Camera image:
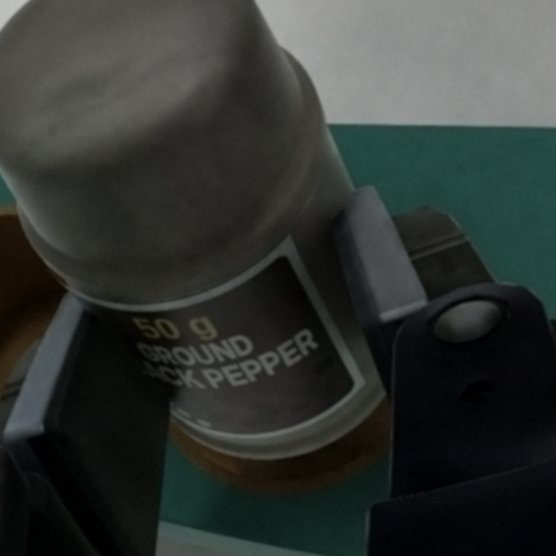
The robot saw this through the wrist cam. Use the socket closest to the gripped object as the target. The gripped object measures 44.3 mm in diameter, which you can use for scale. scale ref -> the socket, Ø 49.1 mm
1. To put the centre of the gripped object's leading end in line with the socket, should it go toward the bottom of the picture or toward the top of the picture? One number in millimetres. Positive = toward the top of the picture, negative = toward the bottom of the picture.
3.3
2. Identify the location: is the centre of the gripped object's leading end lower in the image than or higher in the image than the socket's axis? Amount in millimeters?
3.3 mm lower
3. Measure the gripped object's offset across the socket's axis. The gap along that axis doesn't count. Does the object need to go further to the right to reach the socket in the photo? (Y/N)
N
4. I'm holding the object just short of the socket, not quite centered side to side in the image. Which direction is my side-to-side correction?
Leftward.
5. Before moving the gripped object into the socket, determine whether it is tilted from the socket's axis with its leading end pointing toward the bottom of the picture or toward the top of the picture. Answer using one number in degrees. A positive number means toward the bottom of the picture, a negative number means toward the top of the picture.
2
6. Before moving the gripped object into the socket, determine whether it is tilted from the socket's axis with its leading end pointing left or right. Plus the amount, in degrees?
1° left
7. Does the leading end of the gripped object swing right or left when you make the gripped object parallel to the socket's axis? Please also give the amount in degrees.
1° right
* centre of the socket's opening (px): (288, 353)
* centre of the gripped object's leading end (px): (275, 333)
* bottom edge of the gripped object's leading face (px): (277, 460)
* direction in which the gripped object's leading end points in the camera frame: [0.29, 0.63, 0.72]
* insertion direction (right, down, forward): [0.30, 0.60, 0.74]
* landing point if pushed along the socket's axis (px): (298, 367)
